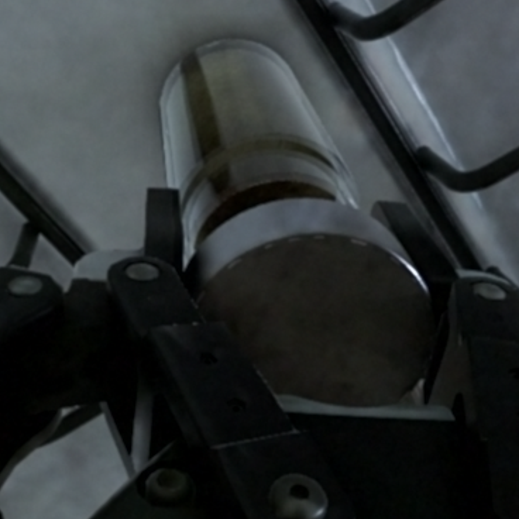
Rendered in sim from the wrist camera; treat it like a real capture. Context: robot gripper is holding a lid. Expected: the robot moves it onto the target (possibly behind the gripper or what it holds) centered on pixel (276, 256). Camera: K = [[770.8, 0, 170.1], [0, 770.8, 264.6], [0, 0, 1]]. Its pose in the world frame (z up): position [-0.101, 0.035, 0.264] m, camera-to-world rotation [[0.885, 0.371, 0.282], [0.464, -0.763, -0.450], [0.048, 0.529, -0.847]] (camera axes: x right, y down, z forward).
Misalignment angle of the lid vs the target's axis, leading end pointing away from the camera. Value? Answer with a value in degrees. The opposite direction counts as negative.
4
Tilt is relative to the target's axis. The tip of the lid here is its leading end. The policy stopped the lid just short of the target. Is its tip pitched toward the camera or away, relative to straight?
Its tip is pitched away from the camera.
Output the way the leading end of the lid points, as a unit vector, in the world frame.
[0.05, -0.05, -1.00]
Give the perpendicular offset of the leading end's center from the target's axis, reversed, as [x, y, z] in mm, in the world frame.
[1.0, -1.3, 0.0]
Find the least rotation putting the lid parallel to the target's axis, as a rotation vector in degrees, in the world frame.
[3, 3, 0]
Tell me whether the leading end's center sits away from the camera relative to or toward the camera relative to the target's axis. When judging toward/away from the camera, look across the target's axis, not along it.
toward
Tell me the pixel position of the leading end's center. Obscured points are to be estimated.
[293, 306]
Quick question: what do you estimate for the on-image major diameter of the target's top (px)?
186
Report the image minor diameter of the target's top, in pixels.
153
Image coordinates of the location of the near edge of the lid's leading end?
[260, 203]
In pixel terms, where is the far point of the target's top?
[298, 326]
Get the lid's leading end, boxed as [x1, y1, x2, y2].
[174, 196, 412, 401]
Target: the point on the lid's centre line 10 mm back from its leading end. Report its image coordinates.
[303, 336]
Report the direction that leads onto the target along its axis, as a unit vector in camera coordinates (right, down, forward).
[-0.05, -0.53, 0.85]
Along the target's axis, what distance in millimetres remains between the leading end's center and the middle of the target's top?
20.7 mm
